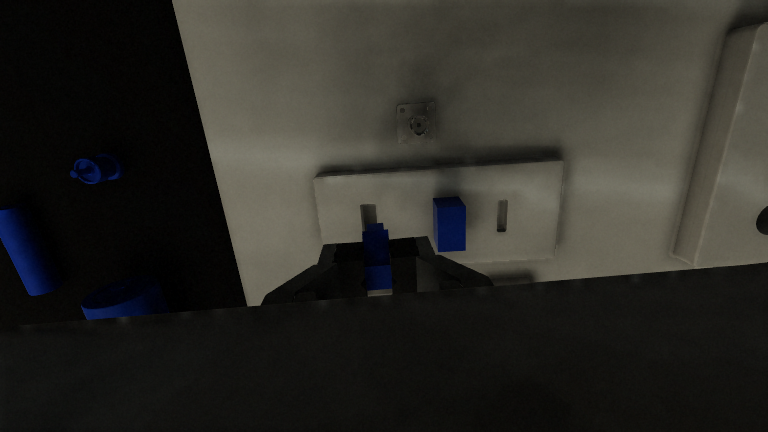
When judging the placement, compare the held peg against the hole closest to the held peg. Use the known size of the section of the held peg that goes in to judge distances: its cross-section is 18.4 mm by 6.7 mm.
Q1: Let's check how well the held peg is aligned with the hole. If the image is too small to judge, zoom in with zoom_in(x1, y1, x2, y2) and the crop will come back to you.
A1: zoom_in(320, 190, 440, 310)
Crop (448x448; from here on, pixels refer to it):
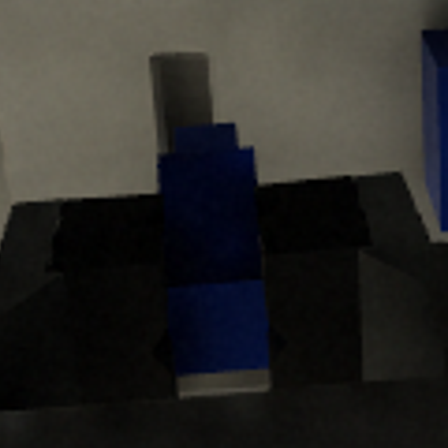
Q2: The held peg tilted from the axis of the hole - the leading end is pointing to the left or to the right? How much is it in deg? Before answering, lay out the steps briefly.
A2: Leading end at (212,199)
20 mm back along its center line: (217,298)
If it were straight, that would be at (204,285)
The difference has a component of 14.6 px to the right
At about 10.43 px/mm, that's 14.6 / 10.43 = 1.4 mm
Its tail end leans asin(1.4 / 20) = 4° that way, so its leading end points to the left
Final answer: Left, 4 degrees
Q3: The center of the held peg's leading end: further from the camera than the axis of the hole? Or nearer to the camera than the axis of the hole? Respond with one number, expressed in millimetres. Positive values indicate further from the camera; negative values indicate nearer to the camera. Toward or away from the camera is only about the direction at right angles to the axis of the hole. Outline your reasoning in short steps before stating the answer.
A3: Leading end at (212,199), hole at (185,123)
Gap along the axis ≈ 25.3 mm
Pushed straight in, it lands at (219,121)
Its miss has a component of 7.2 px nearer to the camera
Scale that way ≈ 7.14 px/mm
Offset = 7.2 / 7.14 = 1.0 mm
Final answer: -1.0
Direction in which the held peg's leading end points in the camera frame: [-0.04, -0.39, 0.92]
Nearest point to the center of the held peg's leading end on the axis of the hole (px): (171,202)
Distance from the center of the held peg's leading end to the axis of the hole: 4.6 mm
